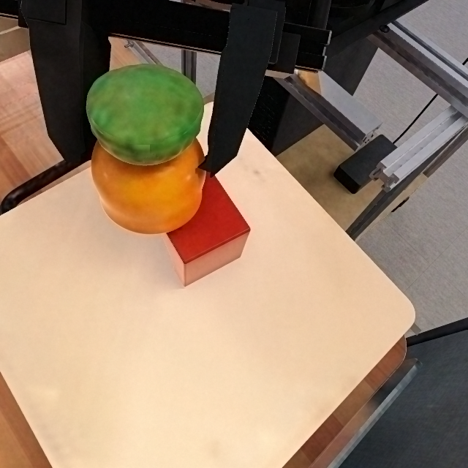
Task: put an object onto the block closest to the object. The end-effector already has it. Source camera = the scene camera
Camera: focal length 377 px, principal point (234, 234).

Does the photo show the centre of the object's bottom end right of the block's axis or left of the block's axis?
Left
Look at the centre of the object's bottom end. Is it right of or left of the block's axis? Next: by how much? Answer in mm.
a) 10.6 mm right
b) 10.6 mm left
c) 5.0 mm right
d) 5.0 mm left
b
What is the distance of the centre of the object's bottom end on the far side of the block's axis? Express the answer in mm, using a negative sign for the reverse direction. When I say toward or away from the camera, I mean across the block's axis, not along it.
-5.5
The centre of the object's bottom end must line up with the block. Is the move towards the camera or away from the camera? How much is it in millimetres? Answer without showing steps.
5.5 mm away
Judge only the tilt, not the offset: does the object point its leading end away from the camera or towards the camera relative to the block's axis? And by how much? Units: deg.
4.5 degrees towards
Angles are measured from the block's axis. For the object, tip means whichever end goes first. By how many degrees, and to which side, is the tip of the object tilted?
2.2° to the left
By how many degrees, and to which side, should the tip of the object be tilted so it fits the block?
2.2° to the right
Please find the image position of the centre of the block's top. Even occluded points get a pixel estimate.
(179, 183)
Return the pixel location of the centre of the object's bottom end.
(152, 192)
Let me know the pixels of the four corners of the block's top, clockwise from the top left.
(111, 140), (176, 116), (252, 229), (184, 264)
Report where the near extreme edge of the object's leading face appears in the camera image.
(155, 235)
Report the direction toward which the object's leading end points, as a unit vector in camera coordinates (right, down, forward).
[-0.14, 0.50, 0.86]
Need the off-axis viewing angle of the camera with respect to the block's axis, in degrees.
32.6
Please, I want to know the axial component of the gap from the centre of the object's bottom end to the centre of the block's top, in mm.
3.5
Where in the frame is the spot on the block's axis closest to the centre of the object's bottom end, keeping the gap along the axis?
(179, 178)
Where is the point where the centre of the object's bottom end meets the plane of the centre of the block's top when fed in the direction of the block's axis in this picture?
(152, 197)
